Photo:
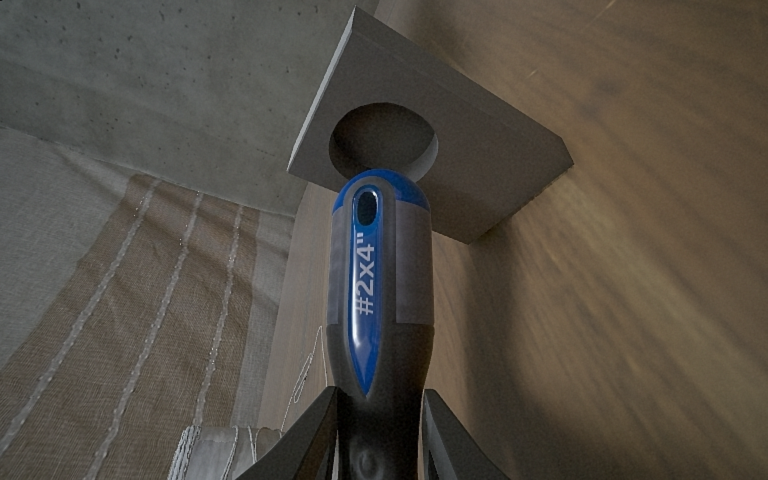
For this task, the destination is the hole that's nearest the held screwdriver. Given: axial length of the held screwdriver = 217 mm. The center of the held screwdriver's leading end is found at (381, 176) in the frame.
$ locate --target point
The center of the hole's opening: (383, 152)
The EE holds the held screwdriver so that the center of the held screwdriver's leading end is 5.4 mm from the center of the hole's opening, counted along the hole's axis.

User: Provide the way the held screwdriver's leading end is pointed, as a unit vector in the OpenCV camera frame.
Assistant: [0.01, -0.95, 0.31]

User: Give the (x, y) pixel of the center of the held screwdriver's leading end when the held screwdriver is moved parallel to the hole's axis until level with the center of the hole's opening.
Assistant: (381, 166)

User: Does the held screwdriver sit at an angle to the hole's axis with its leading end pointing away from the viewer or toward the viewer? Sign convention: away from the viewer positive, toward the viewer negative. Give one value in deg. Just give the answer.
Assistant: -19

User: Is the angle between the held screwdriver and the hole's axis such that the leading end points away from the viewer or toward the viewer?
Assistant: toward

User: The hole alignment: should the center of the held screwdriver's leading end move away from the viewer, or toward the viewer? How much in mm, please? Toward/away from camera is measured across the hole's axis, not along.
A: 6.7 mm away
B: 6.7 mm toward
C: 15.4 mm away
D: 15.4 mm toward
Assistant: B

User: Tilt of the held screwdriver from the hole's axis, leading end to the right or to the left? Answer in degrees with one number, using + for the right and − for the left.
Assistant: -1
